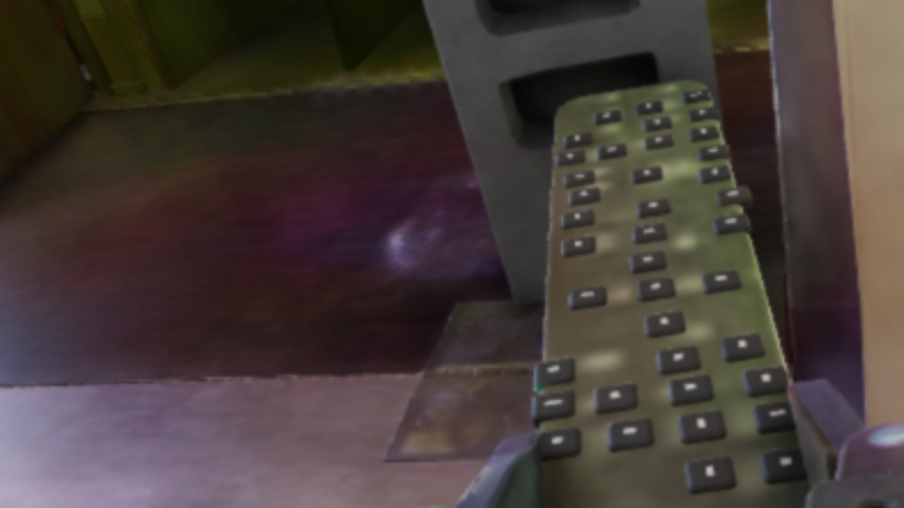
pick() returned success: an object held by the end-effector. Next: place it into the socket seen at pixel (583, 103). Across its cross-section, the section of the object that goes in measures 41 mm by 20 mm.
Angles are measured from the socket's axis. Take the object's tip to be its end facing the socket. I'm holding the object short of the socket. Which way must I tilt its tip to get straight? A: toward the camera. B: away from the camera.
B
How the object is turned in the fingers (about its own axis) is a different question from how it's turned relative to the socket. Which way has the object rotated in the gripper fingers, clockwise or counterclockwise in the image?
Clockwise
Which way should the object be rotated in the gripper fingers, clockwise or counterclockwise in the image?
Counterclockwise
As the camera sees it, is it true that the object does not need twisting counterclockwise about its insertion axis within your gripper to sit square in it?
No
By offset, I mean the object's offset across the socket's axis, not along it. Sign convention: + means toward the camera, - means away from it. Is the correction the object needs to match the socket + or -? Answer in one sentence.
The correction is -.
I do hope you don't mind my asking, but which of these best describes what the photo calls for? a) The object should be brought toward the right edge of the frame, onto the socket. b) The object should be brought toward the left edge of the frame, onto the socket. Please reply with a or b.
b
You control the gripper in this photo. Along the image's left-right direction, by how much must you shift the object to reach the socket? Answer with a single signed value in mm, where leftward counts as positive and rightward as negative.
+14 mm
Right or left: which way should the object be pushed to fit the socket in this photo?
It should be pushed to the left.
